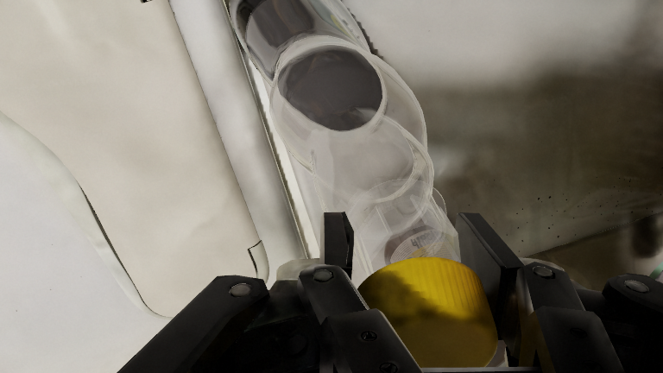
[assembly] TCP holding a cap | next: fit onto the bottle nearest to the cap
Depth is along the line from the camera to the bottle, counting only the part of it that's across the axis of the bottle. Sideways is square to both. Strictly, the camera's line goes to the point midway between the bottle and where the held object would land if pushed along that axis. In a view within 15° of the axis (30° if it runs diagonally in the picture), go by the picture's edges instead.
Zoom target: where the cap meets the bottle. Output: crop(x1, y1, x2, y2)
crop(300, 133, 540, 373)
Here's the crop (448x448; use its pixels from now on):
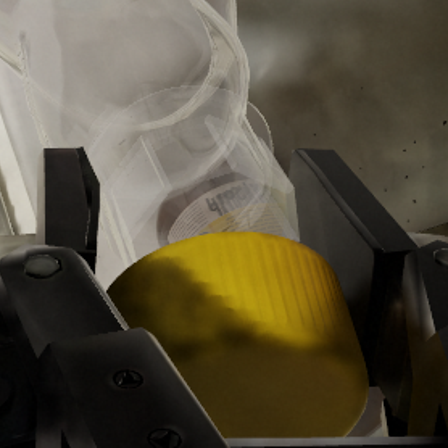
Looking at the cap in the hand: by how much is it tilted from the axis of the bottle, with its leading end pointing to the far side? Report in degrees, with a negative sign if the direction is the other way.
-3
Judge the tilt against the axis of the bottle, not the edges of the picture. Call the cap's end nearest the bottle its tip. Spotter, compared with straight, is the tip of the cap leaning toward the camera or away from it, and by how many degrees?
Toward the camera, 3°
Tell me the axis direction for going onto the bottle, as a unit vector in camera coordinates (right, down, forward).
[-0.20, -0.53, 0.82]
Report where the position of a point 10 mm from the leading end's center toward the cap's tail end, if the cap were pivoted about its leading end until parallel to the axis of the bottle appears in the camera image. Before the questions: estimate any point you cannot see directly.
(242, 365)
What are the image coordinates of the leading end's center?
(217, 312)
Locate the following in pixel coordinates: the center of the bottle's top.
(213, 241)
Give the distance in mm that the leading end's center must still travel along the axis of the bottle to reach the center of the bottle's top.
14.0 mm
